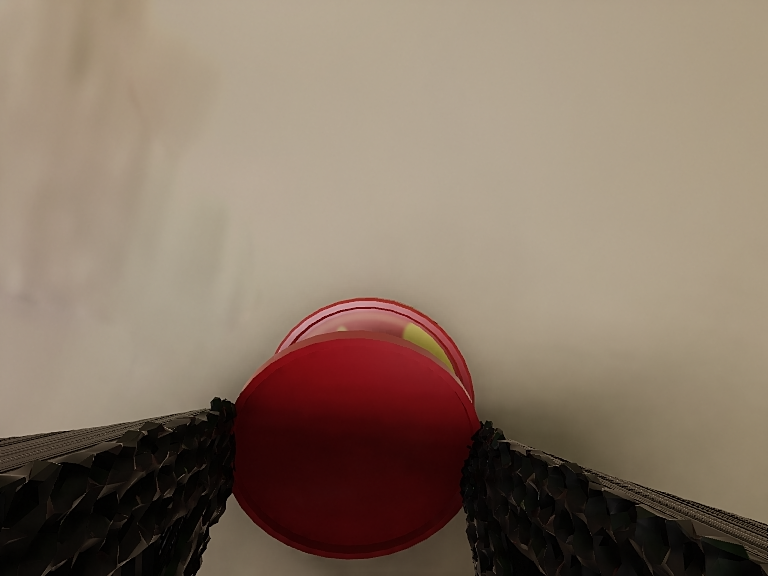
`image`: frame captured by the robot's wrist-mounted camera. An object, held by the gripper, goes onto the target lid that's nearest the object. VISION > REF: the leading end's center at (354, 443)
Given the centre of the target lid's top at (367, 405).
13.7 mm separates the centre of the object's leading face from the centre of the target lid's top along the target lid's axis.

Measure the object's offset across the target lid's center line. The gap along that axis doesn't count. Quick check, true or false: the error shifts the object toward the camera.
False

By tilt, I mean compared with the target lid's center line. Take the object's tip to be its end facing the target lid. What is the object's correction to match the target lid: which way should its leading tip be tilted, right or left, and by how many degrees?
Right, 10 degrees

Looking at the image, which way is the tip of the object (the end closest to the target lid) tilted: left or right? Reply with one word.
left

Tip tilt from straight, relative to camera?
13° toward the camera.

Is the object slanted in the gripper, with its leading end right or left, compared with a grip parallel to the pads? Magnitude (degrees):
Left, 1°

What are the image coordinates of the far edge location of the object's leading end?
(319, 538)

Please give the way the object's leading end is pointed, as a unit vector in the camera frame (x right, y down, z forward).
[-0.05, -0.29, 0.96]

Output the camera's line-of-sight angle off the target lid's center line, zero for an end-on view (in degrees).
17°

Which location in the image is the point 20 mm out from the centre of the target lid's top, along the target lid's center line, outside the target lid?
(357, 436)

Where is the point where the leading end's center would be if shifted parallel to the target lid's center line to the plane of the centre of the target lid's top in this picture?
(362, 421)
